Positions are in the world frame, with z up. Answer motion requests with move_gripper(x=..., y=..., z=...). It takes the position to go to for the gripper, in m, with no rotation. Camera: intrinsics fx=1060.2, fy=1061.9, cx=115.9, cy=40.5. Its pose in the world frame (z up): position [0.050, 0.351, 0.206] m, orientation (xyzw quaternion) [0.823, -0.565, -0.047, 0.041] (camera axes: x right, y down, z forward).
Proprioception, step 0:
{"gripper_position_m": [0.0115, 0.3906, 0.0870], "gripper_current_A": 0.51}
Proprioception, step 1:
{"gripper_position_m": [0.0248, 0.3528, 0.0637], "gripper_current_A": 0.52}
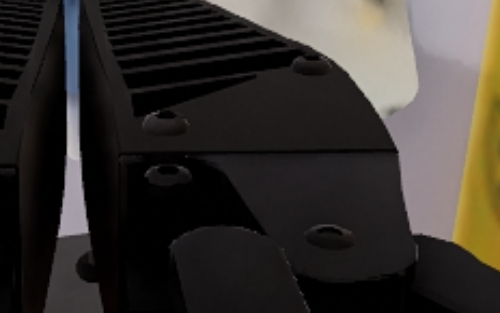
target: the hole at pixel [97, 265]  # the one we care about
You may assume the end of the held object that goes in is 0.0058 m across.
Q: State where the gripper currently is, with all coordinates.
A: [0.0248, 0.3528, 0.0637]

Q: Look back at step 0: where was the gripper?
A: [0.0115, 0.3906, 0.0870]

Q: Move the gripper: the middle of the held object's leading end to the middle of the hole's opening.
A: move_gripper(x=0.0090, y=0.3441, z=0.0619)

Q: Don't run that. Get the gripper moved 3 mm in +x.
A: move_gripper(x=0.0278, y=0.3528, z=0.0637)
